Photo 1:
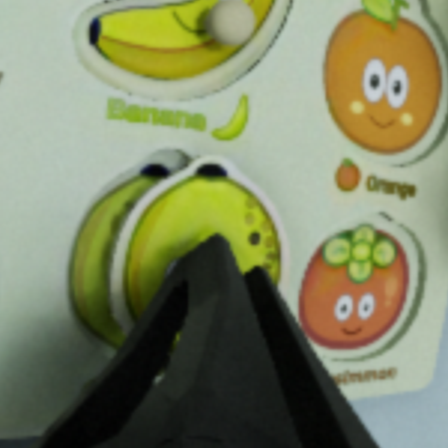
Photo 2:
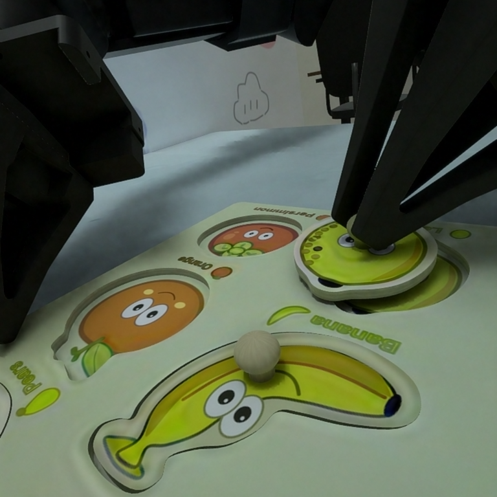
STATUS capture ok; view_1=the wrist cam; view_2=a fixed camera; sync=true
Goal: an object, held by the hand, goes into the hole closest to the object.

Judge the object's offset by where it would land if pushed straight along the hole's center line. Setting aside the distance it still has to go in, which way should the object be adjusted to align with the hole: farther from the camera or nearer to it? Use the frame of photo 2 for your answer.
Nearer

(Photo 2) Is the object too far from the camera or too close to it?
Too far from the camera, by 4.2 mm.

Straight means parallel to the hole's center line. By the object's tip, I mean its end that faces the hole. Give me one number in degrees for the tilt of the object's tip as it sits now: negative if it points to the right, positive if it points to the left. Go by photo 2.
+4.0°

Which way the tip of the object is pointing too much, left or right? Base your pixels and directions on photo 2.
It points too much to the left.

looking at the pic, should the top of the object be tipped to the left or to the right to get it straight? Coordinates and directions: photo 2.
left

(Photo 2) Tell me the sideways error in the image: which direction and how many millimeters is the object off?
Left, 8.5 mm

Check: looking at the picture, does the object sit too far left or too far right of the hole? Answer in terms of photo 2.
Too far left

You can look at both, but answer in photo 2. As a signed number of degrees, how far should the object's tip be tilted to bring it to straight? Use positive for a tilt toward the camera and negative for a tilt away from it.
+5.2°

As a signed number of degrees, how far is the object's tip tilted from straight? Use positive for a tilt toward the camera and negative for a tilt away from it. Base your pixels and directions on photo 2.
-5.2°

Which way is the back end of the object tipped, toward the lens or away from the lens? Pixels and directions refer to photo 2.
Toward the lens
